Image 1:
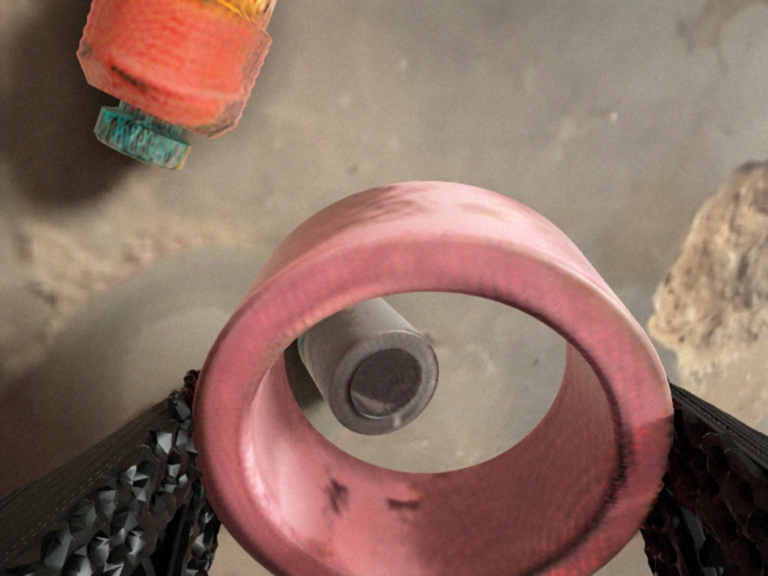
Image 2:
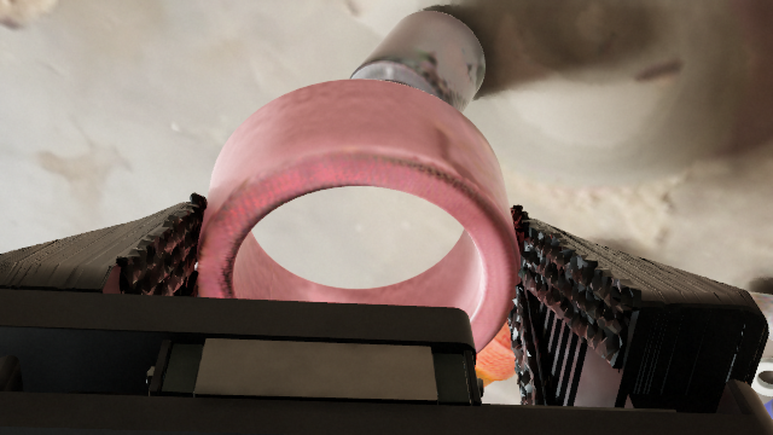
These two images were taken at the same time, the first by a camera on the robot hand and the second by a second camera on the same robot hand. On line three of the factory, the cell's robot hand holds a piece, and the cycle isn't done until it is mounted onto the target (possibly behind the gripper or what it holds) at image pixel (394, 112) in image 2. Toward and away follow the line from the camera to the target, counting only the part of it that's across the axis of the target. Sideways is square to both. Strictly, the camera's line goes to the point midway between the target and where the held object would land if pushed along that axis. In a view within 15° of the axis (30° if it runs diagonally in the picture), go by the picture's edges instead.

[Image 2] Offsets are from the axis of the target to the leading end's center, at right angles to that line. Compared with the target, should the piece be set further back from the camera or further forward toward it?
Further forward

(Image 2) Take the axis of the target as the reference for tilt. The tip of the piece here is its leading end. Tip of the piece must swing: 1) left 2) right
2
